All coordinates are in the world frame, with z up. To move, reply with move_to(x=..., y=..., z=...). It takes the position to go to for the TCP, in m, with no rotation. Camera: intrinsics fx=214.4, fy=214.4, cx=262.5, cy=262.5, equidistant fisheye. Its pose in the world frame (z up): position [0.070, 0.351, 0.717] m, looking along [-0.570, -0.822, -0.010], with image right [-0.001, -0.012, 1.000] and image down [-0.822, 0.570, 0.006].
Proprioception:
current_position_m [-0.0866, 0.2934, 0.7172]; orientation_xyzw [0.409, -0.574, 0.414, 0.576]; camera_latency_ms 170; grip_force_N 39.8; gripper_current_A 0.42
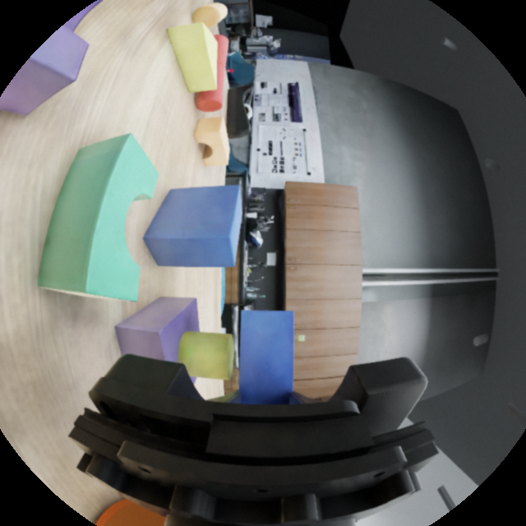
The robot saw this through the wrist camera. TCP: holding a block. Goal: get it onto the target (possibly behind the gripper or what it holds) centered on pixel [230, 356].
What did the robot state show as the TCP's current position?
[-0.0866, 0.2934, 0.7172]
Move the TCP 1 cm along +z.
move_to(x=-0.0866, y=0.2934, z=0.7272)
